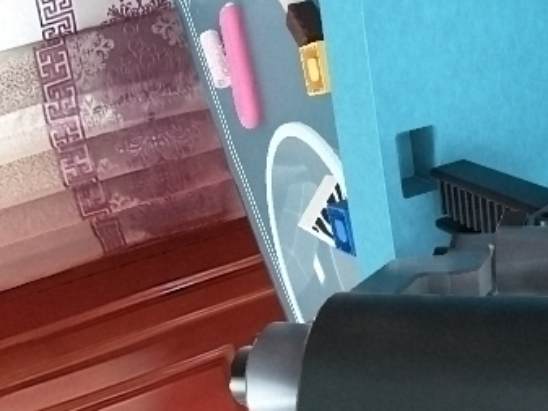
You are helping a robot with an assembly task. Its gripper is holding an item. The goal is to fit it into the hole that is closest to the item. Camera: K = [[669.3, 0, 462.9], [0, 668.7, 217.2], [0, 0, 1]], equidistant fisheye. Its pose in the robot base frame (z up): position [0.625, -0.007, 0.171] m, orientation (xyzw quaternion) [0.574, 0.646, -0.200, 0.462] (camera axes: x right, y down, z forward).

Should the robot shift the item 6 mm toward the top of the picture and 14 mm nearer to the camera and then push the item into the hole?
Yes. It's already straight, so go ahead.

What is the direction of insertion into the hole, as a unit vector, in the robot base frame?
[0.00, -1.00, 0.00]

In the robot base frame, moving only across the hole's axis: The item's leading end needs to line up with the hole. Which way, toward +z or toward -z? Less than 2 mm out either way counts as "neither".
+z

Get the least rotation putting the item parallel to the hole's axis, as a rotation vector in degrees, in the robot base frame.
[1, 0, 0]
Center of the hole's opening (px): [419, 161]
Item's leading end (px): [449, 192]
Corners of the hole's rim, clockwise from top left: [394, 133], [436, 123], [443, 187], [403, 199]
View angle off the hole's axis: 32.6°
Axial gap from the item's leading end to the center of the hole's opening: 2 mm
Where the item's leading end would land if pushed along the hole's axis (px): [446, 191]
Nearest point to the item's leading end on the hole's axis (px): [422, 162]
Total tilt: 0.7°
